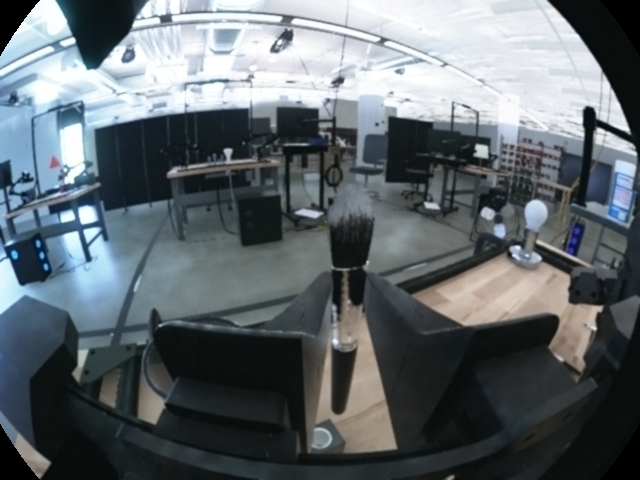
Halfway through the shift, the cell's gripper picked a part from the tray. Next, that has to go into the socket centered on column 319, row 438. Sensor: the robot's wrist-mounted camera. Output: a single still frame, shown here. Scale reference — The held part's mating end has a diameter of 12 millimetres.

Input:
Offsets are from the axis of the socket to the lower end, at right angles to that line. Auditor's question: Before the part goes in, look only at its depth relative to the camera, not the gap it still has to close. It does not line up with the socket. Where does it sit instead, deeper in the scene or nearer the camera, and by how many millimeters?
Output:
Deeper in the scene, 17.3 mm
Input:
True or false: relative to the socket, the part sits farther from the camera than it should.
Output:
True
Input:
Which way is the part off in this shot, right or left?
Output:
It's off to the right.
